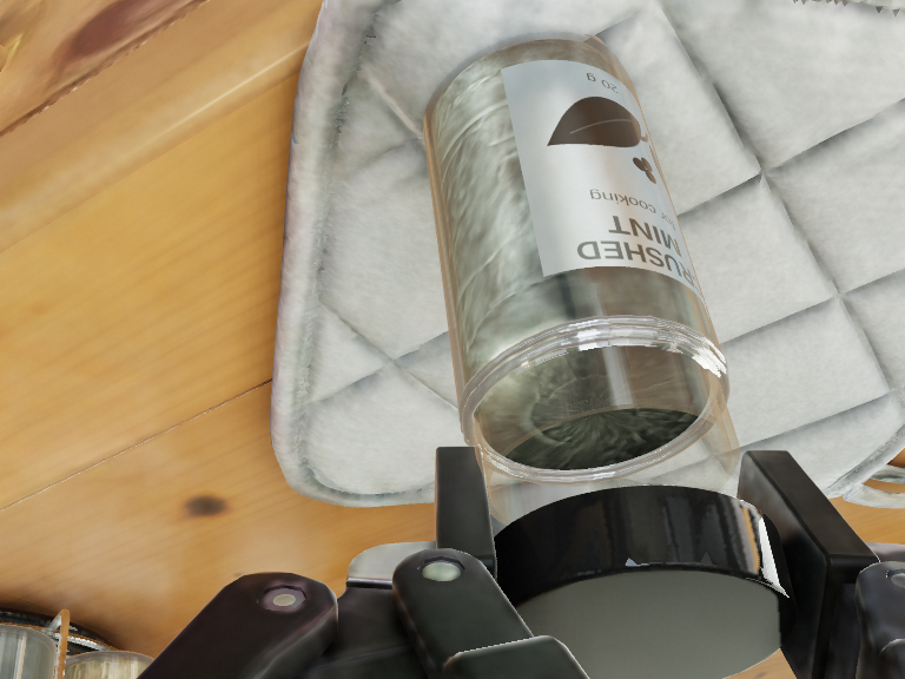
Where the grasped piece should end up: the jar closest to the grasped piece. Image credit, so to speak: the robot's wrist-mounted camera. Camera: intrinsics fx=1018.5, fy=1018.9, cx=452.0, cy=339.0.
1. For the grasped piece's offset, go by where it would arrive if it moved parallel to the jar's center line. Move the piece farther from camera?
No
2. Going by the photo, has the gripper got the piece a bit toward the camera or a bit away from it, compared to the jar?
A bit away from the camera, 5.5 mm.
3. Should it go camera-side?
Yes.
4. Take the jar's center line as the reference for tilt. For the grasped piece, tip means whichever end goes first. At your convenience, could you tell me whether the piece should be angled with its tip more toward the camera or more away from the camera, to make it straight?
Toward
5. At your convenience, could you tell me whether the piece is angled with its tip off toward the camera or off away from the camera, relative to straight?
Away
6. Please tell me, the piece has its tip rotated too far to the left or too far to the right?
Too far to the right.
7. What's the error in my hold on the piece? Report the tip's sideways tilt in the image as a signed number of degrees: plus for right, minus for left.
4°
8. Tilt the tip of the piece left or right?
Left
